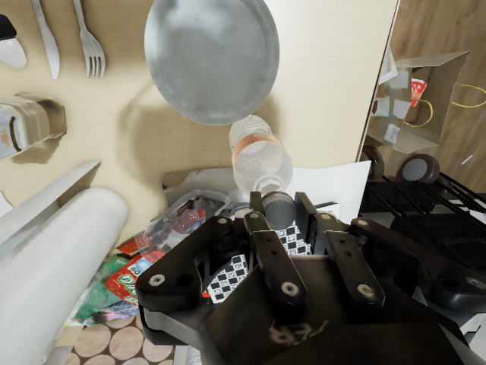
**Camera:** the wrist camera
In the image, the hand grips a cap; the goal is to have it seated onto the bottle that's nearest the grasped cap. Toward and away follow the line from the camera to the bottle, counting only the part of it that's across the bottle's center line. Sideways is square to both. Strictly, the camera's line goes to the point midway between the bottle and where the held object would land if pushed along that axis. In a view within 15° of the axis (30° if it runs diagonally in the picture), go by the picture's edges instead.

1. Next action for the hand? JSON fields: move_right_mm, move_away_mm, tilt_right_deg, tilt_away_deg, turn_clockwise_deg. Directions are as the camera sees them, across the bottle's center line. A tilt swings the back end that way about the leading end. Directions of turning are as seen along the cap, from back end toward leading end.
{"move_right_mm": 0.3, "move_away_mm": 5.0, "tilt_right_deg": 0, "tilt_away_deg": 9, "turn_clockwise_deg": 0}
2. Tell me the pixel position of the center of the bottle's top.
(271, 193)
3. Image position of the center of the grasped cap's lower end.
(276, 208)
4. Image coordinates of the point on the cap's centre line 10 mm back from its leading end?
(278, 214)
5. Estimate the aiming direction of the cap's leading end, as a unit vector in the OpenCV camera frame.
[-0.02, -0.32, 0.95]
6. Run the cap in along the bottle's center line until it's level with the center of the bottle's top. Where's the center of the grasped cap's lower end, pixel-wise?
(269, 189)
